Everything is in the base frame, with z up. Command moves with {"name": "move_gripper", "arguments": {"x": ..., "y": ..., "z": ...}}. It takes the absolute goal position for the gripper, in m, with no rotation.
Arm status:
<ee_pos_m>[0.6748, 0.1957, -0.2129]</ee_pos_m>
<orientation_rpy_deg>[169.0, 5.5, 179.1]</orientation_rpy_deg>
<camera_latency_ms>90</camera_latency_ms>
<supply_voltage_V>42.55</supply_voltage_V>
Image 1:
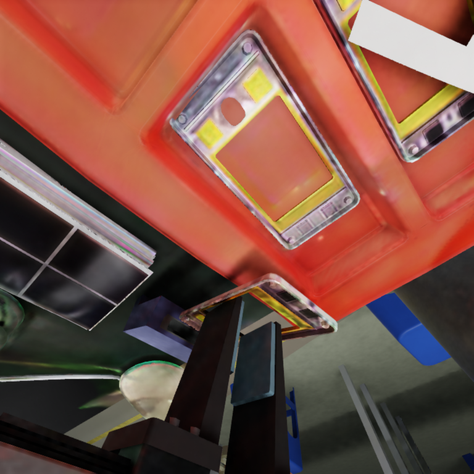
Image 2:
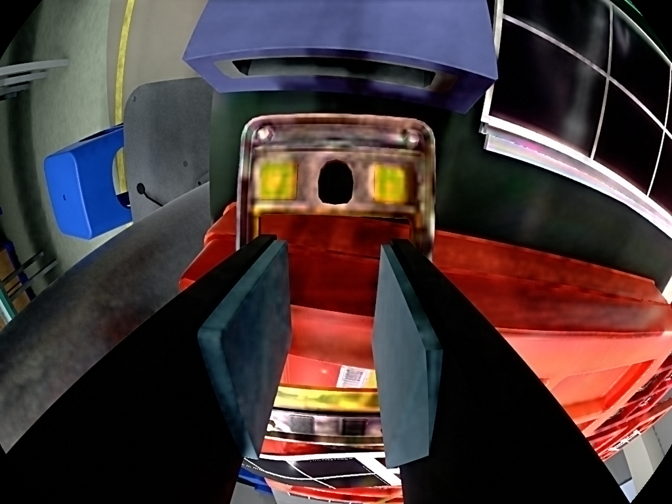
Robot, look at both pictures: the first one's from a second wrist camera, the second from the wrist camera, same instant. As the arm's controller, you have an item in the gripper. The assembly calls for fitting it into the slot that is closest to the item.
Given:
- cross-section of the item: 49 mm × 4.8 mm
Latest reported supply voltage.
42.55 V
